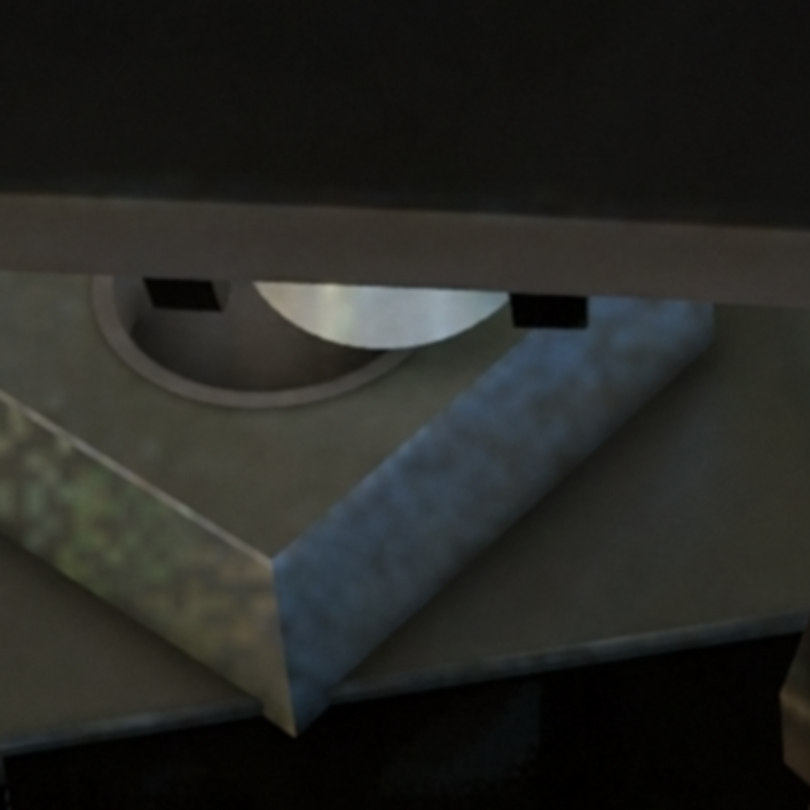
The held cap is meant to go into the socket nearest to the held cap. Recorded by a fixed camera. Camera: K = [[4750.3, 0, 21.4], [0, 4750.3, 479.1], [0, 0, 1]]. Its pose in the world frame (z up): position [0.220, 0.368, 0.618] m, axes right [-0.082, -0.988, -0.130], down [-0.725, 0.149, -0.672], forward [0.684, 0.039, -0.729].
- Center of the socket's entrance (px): (273, 274)
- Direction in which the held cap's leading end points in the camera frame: [0.17, 0.45, 0.88]
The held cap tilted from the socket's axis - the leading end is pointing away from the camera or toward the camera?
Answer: Away
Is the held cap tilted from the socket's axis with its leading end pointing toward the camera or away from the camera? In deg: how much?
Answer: Away, 15 degrees
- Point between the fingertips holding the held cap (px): (383, 225)
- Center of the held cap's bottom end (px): (394, 212)
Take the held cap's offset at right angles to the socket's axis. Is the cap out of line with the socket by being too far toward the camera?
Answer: Yes
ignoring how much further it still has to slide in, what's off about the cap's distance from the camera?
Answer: it's too close
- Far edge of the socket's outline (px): (261, 162)
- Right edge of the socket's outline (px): (435, 255)
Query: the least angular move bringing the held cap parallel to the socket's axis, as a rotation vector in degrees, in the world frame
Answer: [4, 15, 0]
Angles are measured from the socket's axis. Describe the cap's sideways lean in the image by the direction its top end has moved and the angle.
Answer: Left, 3°
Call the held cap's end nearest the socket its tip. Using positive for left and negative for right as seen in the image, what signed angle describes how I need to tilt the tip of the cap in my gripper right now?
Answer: 3°
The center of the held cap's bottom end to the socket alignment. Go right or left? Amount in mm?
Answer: Left, 12.0 mm
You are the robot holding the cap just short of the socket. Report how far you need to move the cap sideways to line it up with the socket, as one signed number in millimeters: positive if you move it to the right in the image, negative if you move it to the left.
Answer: -12.0 mm
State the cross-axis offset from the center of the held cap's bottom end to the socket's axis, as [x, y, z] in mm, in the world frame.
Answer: [3.3, 11.8, 0.0]
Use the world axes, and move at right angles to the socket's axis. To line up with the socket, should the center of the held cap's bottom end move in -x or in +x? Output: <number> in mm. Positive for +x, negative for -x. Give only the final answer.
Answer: 3.3
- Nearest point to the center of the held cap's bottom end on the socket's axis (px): (264, 208)
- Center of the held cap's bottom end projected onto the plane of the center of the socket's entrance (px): (400, 279)
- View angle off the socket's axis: 45 degrees
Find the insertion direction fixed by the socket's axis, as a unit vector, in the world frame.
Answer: [0.00, 0.00, -1.00]
